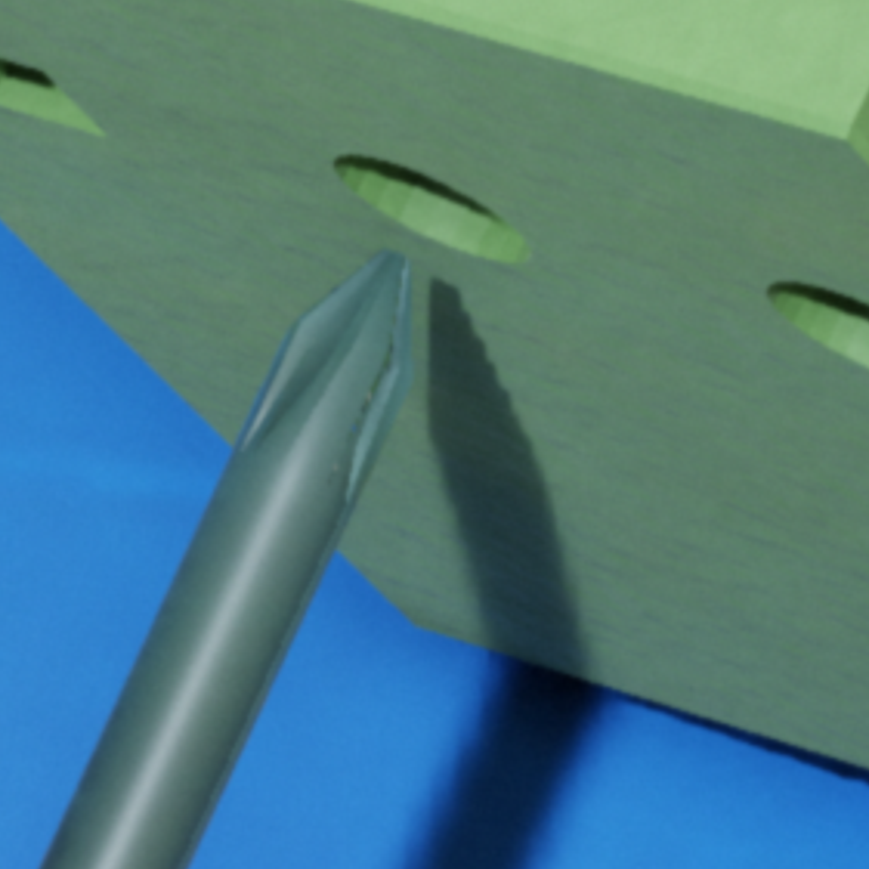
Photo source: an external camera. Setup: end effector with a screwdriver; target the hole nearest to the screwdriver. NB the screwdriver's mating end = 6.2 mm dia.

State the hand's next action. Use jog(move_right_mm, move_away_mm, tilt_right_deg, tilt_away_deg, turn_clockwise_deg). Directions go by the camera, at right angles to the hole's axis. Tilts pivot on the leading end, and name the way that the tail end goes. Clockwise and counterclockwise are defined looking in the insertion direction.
jog(0.6, 0.1, -1, 0, 0)
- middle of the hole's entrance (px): (432, 209)
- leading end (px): (396, 255)
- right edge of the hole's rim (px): (531, 257)
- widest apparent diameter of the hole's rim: 220 px
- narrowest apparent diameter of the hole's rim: 54 px
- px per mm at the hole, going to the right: 22.0
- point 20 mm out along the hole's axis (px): (244, 594)
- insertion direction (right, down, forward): [0.43, -0.87, 0.23]
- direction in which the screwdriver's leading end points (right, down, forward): [0.41, -0.88, 0.23]
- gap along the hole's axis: 3 mm
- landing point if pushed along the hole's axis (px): (421, 203)
